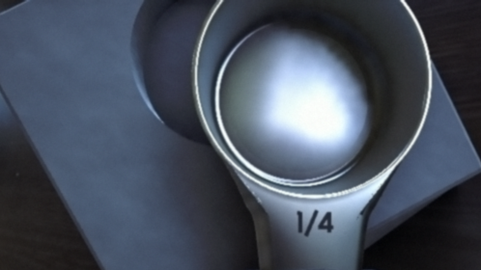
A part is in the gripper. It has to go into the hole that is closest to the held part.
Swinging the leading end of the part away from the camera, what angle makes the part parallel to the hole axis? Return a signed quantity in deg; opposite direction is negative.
-0.6

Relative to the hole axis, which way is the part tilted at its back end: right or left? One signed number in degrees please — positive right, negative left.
0.6

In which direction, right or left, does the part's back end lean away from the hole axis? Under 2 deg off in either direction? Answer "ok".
ok

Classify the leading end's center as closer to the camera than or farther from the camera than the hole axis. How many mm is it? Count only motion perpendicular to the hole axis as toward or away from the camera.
Closer, 9.4 mm

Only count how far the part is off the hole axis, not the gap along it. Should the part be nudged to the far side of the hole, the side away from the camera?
Yes

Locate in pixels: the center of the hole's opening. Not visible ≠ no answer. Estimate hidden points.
(225, 53)

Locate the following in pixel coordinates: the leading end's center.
(298, 101)

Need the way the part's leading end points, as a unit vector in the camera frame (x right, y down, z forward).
[-0.08, -0.05, 1.00]

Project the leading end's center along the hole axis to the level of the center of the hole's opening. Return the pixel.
(297, 103)

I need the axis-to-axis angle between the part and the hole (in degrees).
0.9 deg
